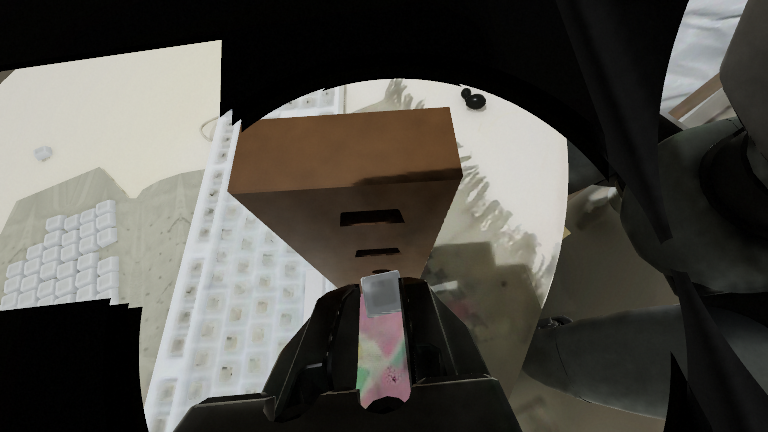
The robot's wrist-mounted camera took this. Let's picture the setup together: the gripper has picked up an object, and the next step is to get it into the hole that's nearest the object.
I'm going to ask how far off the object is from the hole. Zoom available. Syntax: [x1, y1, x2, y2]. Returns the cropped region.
[330, 230, 430, 330]
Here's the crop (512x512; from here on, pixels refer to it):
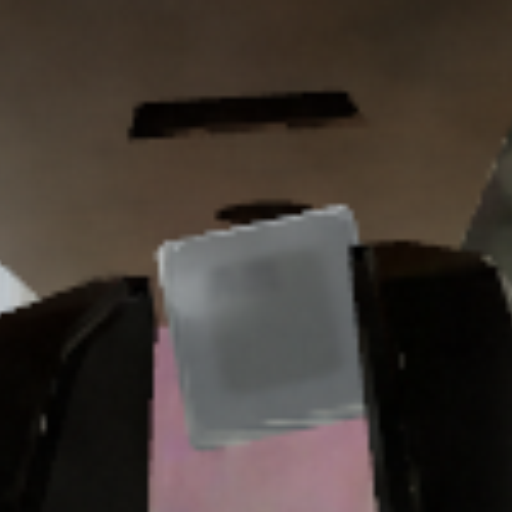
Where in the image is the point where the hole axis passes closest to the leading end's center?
x=249, y=217
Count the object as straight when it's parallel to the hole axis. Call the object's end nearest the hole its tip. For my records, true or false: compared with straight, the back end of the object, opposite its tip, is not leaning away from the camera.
False
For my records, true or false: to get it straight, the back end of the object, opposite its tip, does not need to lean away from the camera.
True
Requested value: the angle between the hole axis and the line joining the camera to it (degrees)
73.5
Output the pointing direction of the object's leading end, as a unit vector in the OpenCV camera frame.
[-0.20, -0.92, 0.34]
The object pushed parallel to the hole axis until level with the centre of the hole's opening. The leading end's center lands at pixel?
x=246, y=117
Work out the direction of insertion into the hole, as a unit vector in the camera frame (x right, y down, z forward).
[-0.05, -0.91, 0.41]
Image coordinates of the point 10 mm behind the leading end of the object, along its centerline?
x=276, y=347
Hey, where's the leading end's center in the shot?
x=251, y=218
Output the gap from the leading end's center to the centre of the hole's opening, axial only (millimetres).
8.3
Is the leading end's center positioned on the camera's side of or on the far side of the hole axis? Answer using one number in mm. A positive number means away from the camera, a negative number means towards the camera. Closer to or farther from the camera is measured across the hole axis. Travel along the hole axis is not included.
0.6
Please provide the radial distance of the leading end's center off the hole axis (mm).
0.6
